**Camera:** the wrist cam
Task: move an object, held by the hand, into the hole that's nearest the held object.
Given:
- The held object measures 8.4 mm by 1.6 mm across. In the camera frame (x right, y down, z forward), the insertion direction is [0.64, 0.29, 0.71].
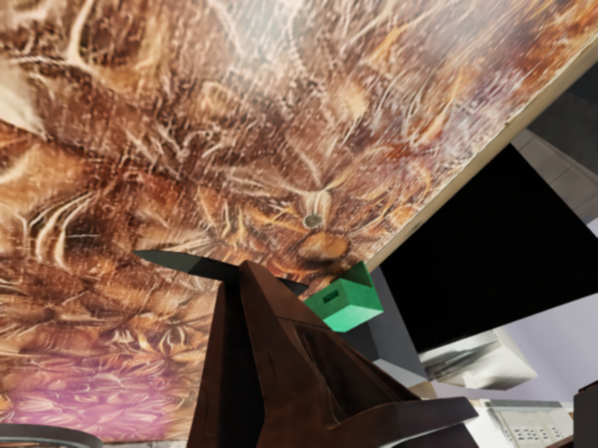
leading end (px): [302, 291]
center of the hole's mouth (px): [330, 296]
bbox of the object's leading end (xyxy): [296, 285, 309, 297]
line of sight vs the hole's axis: 35°
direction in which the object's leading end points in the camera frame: [0.61, 0.31, 0.73]
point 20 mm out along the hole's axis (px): [307, 291]
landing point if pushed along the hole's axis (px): [332, 297]

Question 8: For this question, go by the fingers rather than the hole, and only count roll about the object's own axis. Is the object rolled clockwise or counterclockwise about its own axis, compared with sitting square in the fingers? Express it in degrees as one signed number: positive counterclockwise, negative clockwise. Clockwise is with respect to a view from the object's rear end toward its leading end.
-1

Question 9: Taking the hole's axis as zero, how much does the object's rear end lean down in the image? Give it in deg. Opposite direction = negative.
-1

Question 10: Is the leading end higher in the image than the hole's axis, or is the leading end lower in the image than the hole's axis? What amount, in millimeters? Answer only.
0 mm

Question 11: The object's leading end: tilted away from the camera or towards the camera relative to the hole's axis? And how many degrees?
away, 2°

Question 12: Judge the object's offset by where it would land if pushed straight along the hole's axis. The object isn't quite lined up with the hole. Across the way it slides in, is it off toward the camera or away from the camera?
toward

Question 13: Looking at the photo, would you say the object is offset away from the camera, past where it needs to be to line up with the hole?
No
